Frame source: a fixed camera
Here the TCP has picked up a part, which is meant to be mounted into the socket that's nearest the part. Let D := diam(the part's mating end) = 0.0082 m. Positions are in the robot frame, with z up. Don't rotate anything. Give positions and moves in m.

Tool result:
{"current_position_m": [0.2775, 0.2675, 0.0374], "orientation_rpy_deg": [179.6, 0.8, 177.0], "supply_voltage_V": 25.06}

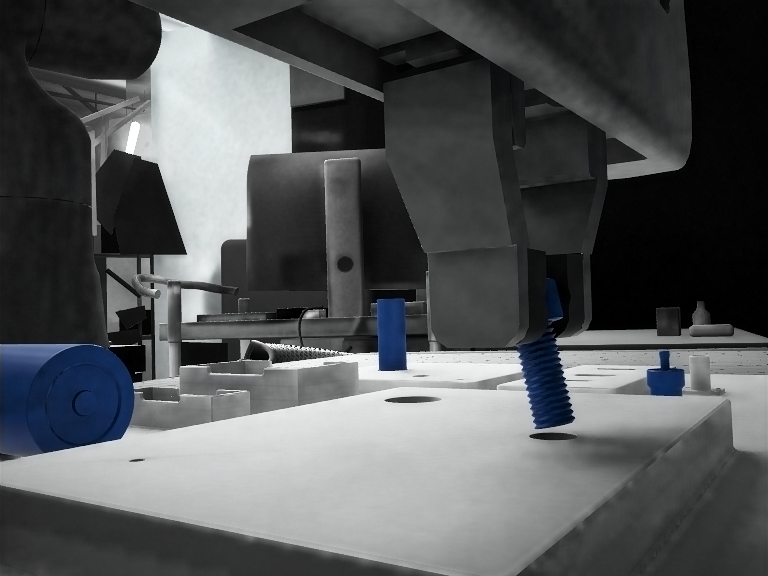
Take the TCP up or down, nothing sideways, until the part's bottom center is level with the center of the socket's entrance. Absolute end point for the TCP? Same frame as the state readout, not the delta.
[0.2775, 0.2675, 0.0353]
